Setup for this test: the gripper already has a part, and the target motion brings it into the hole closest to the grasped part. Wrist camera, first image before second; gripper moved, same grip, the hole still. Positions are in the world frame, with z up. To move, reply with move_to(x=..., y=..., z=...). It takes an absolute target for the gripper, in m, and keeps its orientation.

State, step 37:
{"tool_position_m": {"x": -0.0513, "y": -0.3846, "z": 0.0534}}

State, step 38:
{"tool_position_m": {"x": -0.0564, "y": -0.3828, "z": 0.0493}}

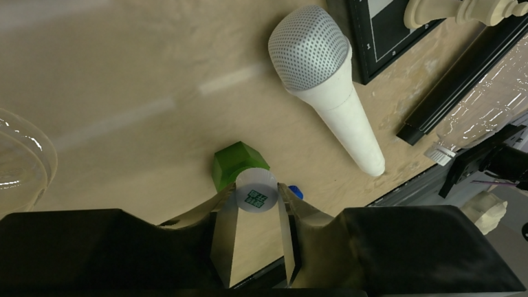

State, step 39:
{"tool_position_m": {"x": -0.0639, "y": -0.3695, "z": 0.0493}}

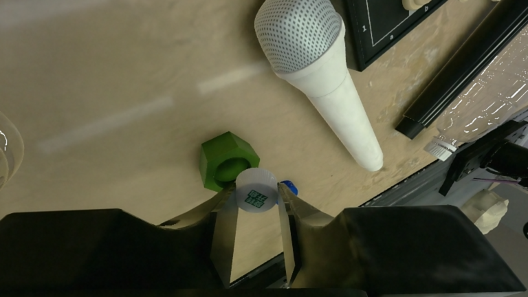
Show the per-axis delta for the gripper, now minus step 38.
{"x": -0.0075, "y": 0.0133, "z": 0.0000}
